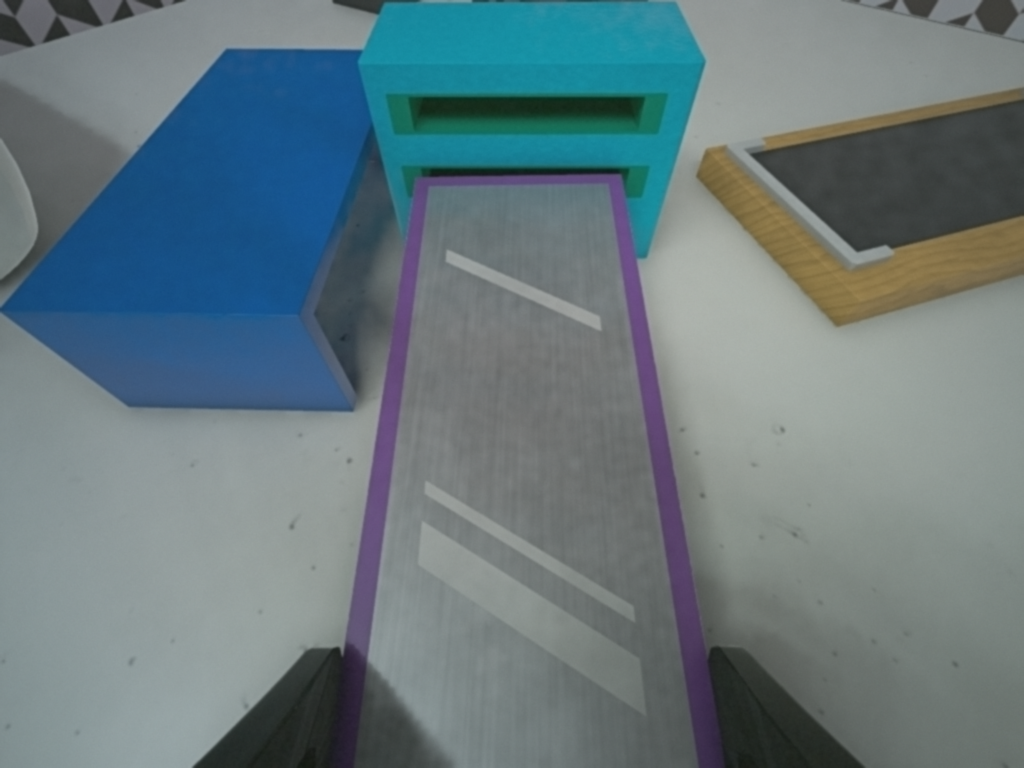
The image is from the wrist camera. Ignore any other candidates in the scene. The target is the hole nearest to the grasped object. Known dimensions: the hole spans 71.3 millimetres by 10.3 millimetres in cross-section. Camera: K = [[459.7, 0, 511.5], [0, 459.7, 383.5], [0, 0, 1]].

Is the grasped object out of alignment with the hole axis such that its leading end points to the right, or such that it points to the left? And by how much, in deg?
1° left

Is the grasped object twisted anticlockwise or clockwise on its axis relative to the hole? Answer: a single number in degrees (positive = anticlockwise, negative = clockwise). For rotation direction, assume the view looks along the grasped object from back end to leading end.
0

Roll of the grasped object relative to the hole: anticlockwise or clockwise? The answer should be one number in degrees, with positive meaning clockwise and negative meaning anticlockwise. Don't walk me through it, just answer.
0

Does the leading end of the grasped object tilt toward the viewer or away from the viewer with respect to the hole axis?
Toward

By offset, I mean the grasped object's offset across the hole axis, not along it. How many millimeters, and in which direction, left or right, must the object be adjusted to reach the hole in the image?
2.3 mm, right

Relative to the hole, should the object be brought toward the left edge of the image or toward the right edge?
It should be brought toward the right edge.
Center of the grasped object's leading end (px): (518, 186)
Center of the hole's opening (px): (524, 182)
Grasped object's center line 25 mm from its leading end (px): (518, 238)
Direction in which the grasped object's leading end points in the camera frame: [0.00, -0.88, 0.48]
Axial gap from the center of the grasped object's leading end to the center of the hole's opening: 2.3 mm
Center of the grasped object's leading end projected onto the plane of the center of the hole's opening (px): (518, 182)
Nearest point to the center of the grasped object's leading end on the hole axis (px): (524, 186)
